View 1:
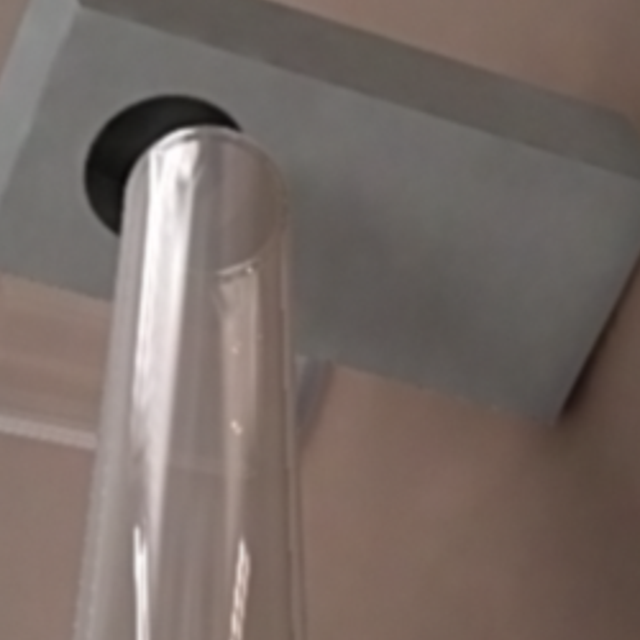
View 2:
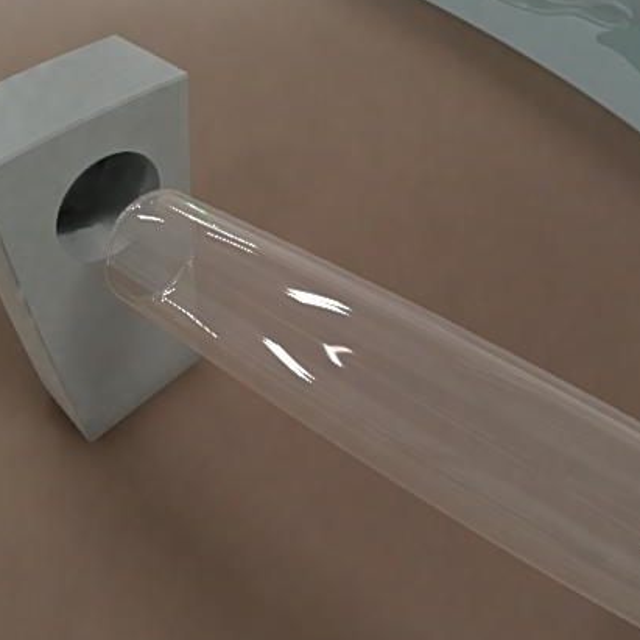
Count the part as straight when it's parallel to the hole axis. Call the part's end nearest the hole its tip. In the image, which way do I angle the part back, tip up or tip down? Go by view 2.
Tip up
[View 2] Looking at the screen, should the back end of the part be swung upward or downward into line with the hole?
downward
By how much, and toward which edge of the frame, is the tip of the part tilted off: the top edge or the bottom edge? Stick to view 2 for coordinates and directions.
7.9° toward the bottom edge
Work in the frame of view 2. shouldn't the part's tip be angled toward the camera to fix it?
yes
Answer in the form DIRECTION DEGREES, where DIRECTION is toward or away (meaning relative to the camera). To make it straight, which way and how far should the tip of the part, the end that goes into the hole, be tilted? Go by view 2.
toward 8.9
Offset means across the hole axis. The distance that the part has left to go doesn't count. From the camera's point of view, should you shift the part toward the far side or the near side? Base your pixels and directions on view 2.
The near side
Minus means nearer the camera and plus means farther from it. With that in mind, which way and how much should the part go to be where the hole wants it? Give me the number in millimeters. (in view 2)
-3.1 mm
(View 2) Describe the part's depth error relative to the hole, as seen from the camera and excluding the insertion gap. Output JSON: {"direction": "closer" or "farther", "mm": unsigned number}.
{"direction": "farther", "mm": 3.1}
